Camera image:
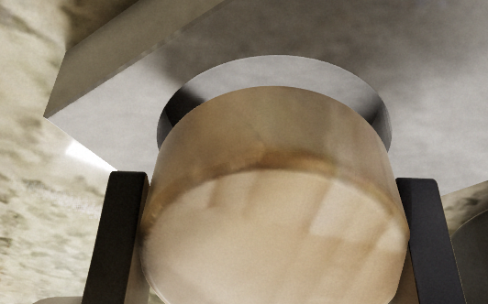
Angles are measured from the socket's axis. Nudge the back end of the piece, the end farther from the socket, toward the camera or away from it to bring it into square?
Away from it
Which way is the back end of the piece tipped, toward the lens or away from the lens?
Toward the lens
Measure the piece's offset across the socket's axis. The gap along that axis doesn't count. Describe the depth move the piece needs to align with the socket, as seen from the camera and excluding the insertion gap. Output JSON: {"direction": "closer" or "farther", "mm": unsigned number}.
{"direction": "farther", "mm": 2.5}
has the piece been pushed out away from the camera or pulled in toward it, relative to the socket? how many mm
pulled in toward the camera, 2.5 mm
